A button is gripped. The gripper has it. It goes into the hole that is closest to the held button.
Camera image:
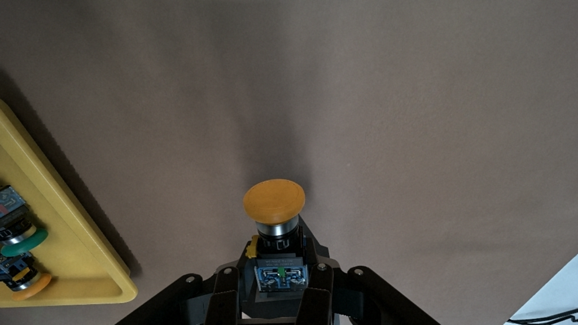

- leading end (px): (285, 274)
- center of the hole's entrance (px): (286, 274)
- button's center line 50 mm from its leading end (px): (278, 226)
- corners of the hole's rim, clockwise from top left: (264, 258), (309, 254), (313, 293), (259, 298)
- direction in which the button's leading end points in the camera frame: [0.09, 0.90, 0.43]
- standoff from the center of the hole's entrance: 5.5 mm
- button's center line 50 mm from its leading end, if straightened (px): (272, 230)
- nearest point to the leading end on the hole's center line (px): (285, 270)
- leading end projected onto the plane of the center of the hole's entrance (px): (286, 278)
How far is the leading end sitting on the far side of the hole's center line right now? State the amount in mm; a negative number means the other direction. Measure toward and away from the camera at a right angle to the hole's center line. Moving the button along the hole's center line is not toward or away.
-3.0
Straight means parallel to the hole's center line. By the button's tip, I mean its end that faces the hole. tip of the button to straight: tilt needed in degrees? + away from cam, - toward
+3°
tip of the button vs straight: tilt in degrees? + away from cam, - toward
-3°
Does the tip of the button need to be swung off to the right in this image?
Yes.
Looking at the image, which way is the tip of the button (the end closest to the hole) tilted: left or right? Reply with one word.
left
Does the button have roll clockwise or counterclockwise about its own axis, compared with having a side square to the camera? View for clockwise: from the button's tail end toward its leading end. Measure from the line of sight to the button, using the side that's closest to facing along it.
clockwise
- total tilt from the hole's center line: 6°
